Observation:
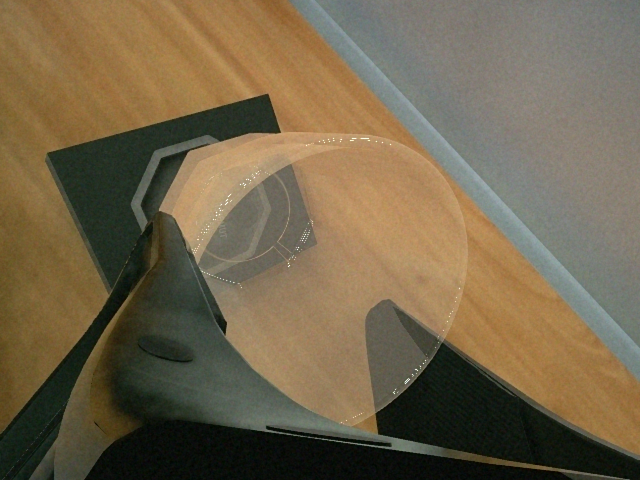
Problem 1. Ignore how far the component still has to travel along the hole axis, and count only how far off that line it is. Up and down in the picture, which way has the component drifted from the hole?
Down
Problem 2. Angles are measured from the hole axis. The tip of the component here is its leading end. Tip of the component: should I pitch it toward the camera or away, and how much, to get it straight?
Toward, 6°
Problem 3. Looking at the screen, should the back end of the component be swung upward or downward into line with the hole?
upward
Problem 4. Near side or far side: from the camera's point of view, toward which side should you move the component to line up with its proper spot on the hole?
Far side
